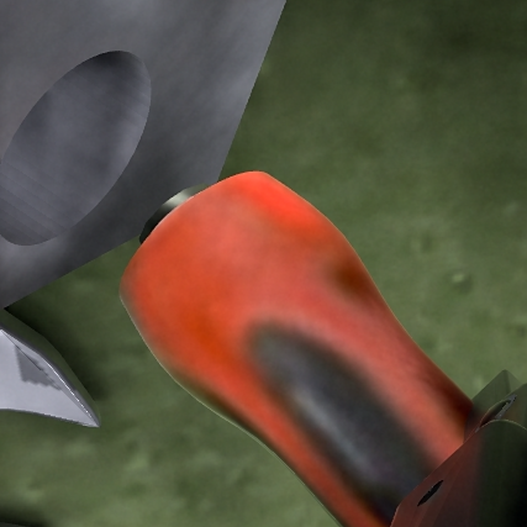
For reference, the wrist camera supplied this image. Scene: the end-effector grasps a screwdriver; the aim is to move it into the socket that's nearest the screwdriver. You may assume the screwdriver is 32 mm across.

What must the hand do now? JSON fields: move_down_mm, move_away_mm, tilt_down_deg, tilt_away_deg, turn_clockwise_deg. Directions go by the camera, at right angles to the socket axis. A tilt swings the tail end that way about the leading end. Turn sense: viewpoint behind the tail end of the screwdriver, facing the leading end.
{"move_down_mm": 0.0, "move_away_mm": 0.3, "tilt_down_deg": -14, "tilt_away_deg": 3, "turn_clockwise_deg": 0}

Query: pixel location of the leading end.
(178, 217)

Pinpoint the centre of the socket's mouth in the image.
(77, 151)

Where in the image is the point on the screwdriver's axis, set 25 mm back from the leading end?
(290, 339)

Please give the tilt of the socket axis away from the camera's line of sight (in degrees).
64

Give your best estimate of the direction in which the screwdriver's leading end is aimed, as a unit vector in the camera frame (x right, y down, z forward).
[-0.68, -0.72, 0.09]

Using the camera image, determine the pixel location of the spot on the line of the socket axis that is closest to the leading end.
(178, 217)

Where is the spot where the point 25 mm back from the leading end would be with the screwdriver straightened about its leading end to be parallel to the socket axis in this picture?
(318, 309)

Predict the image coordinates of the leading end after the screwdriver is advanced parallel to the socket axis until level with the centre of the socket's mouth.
(76, 150)
